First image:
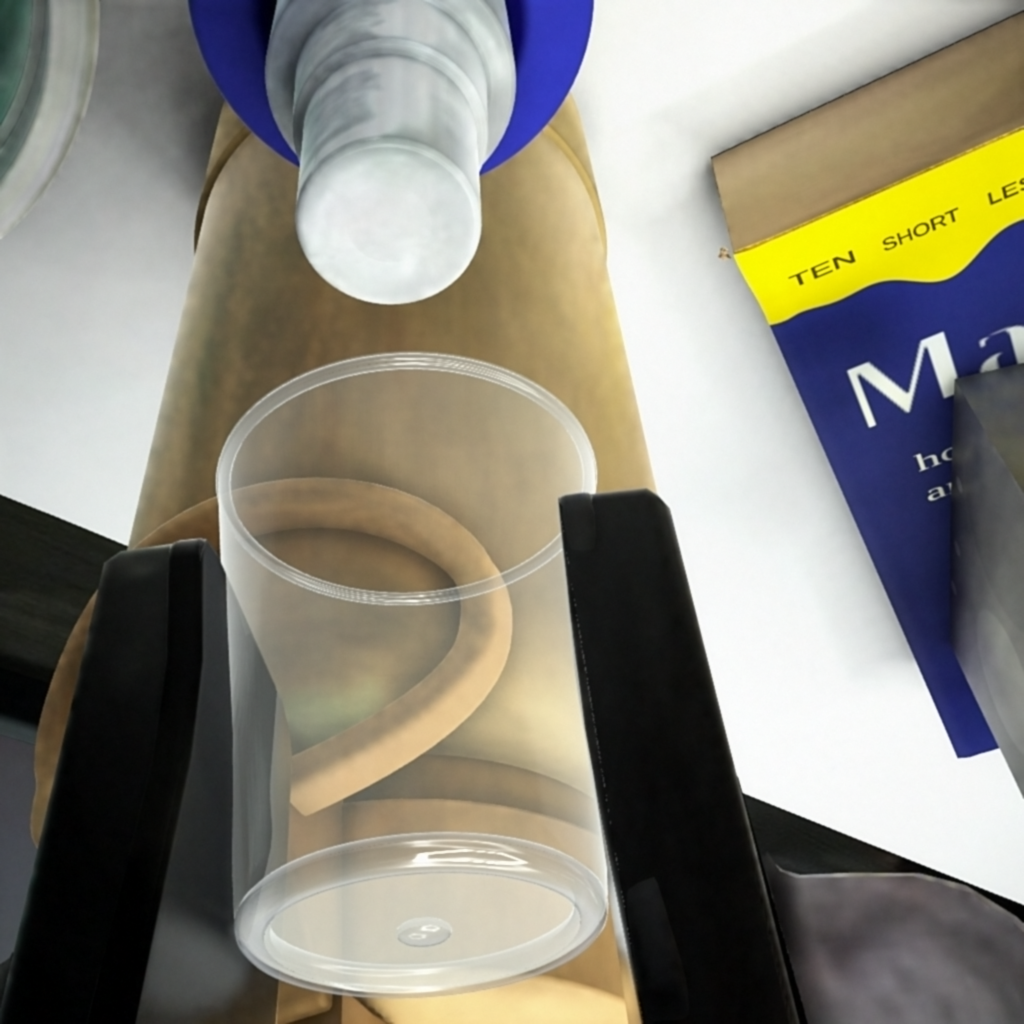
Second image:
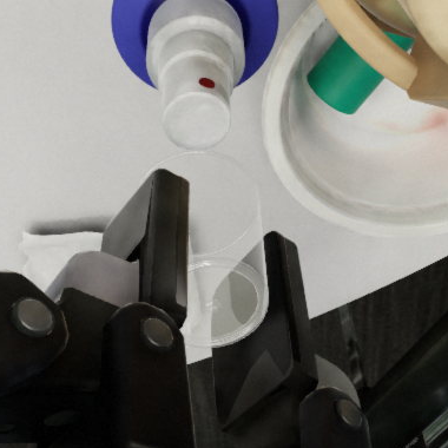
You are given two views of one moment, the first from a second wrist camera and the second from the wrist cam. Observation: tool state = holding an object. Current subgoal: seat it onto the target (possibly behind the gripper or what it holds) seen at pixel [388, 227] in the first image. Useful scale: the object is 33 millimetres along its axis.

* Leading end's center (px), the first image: [409, 488]
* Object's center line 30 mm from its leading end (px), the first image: [422, 882]
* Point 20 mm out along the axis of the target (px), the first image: [386, 354]
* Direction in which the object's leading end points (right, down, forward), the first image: [-0.08, -0.77, 0.63]
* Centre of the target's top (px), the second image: [196, 123]
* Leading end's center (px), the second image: [196, 205]
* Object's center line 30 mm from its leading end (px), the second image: [209, 295]
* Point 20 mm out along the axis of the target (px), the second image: [197, 170]
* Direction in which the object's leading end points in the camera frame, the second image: [-0.10, -0.58, 0.81]
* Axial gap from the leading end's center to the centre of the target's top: 34.9 mm
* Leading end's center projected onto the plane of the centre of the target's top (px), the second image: [194, 116]
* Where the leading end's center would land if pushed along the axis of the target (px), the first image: [407, 237]
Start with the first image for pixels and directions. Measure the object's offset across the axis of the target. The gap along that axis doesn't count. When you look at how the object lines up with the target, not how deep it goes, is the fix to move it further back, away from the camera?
No
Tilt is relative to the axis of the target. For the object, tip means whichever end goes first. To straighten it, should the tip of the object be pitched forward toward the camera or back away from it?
The tip should be pitched back away from the camera.
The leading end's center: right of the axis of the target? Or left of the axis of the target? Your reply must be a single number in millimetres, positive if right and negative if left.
+1.8
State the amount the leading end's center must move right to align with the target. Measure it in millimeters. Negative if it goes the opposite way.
-1.8
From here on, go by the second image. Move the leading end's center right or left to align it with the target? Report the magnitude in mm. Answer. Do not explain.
Right, 0.5 mm
